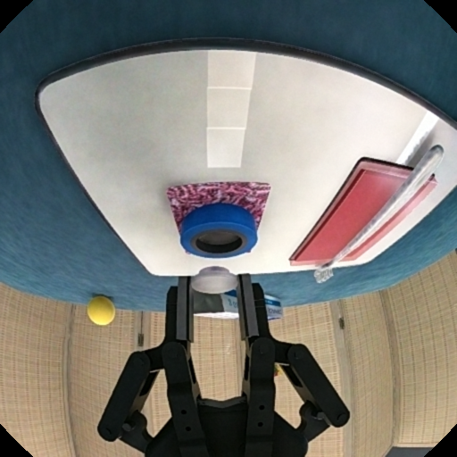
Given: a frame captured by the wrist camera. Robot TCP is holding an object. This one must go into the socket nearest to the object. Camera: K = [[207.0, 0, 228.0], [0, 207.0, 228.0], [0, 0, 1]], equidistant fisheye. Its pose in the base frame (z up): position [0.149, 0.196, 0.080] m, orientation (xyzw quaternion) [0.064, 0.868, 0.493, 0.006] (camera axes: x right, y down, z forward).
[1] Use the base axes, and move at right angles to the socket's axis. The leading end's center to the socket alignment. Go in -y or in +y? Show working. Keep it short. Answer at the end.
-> Move right ≈ 3.6 mm, along [-0.99, 0.16, 0.00]
Move away from the camera ≈ -3.0 mm, along [0.16, 0.99, 0.00]
y: 3.6 × 0.16 + -3.0 × 0.99 = -2.4 mm
Answer: -y
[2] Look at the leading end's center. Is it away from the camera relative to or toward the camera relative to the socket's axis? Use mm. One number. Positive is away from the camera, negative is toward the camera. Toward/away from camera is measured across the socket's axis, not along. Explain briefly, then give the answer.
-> Leading end at (214, 273), socket at (219, 243)
Gap along the axis ≈ 18.8 mm
Pushed straight in, it lands at (213, 245)
Its miss has a component of 2.1 px away from the camera
Scale that way ≈ 0.69 px/mm
Offset = 2.1 / 0.69 = 3.0 mm
Answer: 3.0
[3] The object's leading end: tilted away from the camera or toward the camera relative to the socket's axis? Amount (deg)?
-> 6 deg away
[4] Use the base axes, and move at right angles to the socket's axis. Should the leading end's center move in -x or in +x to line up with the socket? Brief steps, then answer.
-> Move right ≈ 3.6 mm, along [-0.99, 0.16, 0.00]
Move away from the camera ≈ -3.0 mm, along [0.16, 0.99, 0.00]
x: 3.6 × -0.99 + -3.0 × 0.16 = -4.0 mm
Answer: -x
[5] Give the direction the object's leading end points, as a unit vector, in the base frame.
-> [0.03, 0.10, -0.99]
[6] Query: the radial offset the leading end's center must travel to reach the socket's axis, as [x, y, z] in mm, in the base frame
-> [-4.0, -2.4, 0.0]
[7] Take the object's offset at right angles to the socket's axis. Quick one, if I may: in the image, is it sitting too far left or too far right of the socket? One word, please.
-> left
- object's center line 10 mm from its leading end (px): (214, 288)
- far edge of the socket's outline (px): (219, 253)
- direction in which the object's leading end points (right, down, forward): [-0.07, -0.80, 0.60]
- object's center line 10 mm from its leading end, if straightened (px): (214, 288)
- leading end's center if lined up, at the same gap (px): (220, 271)
